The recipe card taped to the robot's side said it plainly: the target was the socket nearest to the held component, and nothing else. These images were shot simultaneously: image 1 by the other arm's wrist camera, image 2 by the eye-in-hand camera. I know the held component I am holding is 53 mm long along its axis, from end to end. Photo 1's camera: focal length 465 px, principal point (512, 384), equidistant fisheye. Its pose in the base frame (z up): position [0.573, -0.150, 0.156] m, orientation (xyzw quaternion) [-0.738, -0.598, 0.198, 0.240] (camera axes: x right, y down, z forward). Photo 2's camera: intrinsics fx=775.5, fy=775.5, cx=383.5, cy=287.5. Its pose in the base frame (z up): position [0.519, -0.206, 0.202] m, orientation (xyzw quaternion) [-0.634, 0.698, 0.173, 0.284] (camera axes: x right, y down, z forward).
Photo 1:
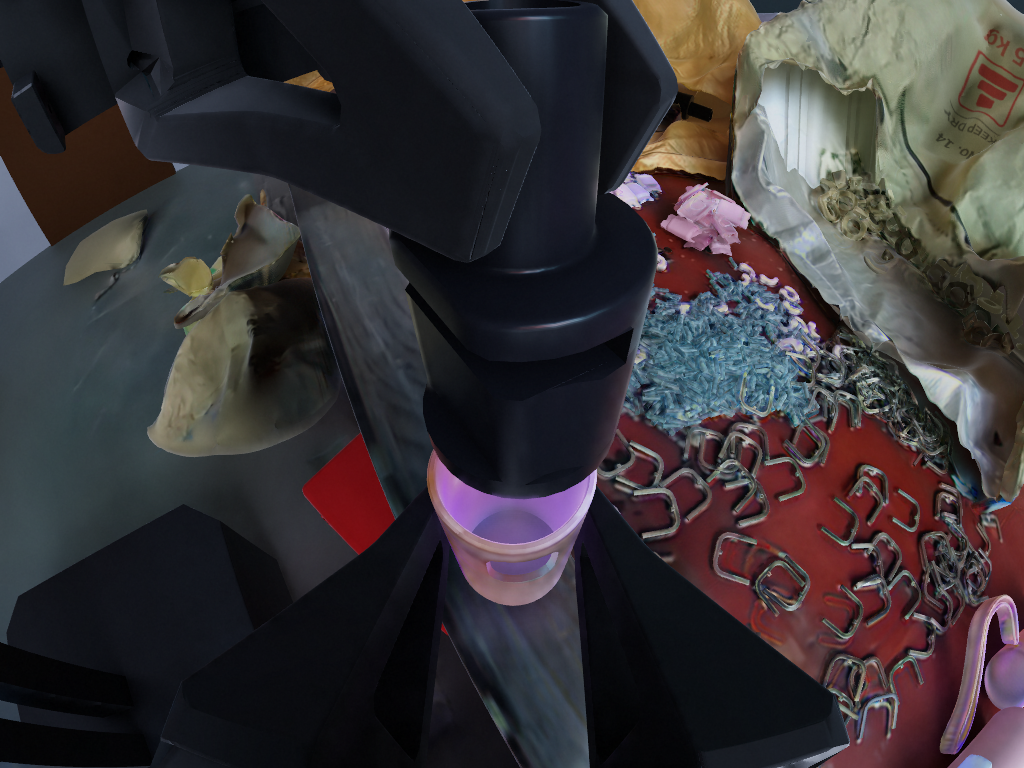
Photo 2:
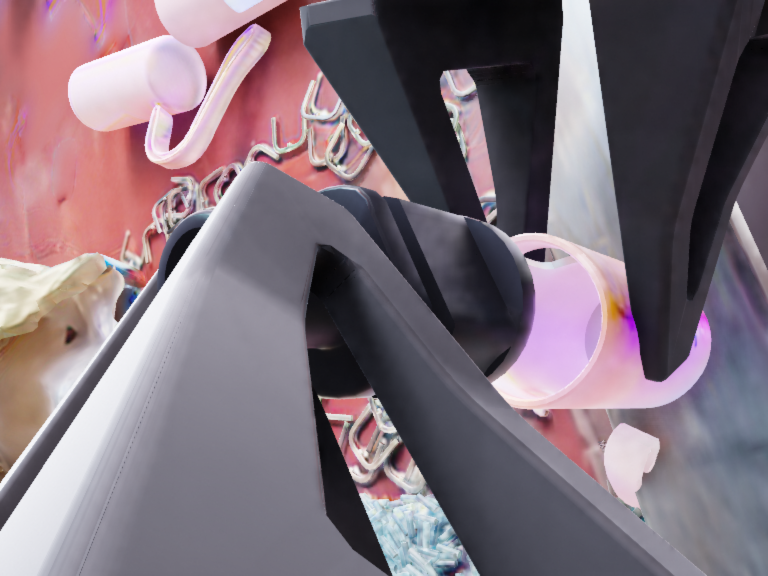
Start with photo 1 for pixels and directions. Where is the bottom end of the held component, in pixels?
(522, 416)
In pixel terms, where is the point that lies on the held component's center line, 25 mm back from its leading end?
(518, 279)
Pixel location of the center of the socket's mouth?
(512, 469)
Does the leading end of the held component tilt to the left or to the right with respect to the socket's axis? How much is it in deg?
right, 1°
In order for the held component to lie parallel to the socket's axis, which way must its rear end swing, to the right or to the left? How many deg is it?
right, 1°
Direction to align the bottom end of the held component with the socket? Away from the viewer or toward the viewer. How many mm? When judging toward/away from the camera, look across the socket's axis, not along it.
away, 0.6 mm
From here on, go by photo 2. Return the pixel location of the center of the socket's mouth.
(524, 319)
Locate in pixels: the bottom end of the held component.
(459, 304)
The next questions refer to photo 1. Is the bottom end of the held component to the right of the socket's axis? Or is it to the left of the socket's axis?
right
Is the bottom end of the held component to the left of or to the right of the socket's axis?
right
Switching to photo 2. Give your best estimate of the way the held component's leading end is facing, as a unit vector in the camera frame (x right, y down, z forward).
[0.60, 0.07, 0.79]
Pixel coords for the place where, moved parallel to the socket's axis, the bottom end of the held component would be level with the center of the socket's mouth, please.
(517, 315)
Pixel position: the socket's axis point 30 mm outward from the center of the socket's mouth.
(427, 301)
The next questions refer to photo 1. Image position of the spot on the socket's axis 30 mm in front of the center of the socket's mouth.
(511, 366)
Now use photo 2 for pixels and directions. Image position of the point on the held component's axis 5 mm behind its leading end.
(442, 302)
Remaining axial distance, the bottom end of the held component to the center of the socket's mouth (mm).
19.1 mm
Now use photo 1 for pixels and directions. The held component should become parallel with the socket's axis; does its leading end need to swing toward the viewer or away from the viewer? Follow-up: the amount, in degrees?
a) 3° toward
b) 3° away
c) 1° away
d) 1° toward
b
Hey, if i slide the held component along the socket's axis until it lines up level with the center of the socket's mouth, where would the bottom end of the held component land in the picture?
(520, 472)
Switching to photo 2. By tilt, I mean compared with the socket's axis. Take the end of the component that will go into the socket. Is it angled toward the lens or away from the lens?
Away from the lens
